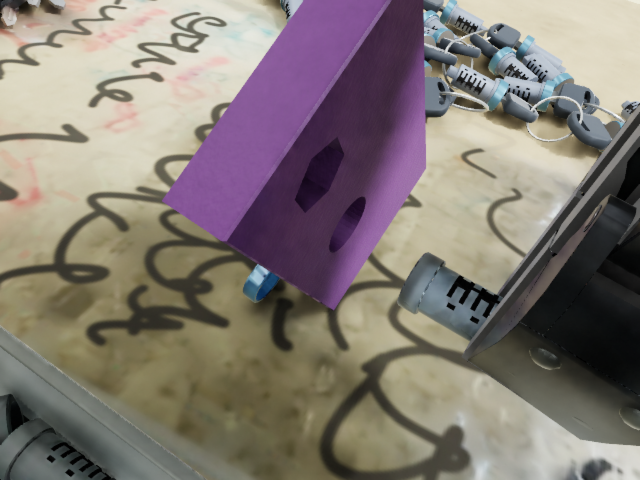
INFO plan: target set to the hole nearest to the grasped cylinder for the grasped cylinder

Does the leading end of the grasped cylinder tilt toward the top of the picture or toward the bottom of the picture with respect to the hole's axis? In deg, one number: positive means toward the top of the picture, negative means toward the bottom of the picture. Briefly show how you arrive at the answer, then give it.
Leading end at [412, 277]
10 mm back along its center line: [450, 299]
If it were straight, that would be at [449, 300]
The difference has a component of 1.4 px toward the top of the picture
At about 4.3 px/mm, that's 1.4 / 4.3 = 0.3 mm
Its back end leans asin(0.3 / 10) = 2° that way, so its leading end points toward the bottom of the picture
So: -2
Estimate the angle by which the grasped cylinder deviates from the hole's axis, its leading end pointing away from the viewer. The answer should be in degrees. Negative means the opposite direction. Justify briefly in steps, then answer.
If it were straight, the grasped cylinder would be seen about 83° from end-on
It's seen about 82° from end-on
Its back end leans 83 - 82 = 1° toward the viewer, so its leading end points away from the viewer
So: 1
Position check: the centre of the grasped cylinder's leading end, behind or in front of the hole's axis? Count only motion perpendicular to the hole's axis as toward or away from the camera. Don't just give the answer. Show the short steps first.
Leading end at [412, 277], hole at [347, 225]
Gap along the axis ≈ 23.1 mm
Pushed straight in, it lands at [333, 230]
Its miss has a component of 9.8 px toward the viewer
Scale that way ≈ 1.09 px/mm
Offset = 9.8 / 1.09 = 9.0 mm
So: In front
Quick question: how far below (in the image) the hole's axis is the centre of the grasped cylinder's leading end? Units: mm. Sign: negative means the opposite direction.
3.1
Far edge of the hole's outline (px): [354, 229]
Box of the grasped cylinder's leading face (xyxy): [396, 251, 427, 304]
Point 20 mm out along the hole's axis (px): [411, 263]
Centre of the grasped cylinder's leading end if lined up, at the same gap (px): [422, 269]
